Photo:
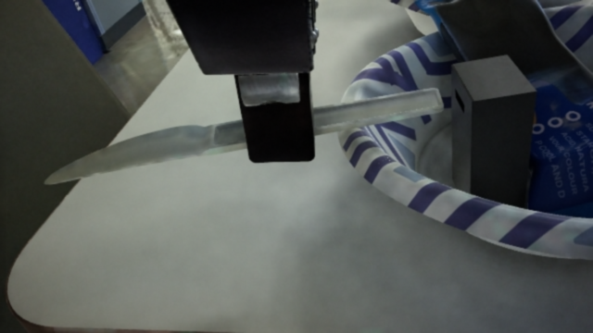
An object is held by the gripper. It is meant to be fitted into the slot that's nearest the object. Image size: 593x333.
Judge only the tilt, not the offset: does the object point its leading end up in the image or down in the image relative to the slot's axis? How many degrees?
1 degree up
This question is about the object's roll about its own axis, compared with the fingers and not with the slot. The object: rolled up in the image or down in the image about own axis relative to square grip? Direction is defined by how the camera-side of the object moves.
down
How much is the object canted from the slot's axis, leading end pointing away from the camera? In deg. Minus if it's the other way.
-1
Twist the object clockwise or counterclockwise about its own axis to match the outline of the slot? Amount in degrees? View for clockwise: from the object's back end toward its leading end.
12 degrees counterclockwise
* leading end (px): [441, 99]
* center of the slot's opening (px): [459, 101]
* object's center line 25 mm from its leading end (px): [364, 113]
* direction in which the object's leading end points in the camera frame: [0.97, -0.17, -0.15]
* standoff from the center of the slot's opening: 5.9 mm
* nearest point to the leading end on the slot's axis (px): [441, 103]
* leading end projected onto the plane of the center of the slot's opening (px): [459, 96]
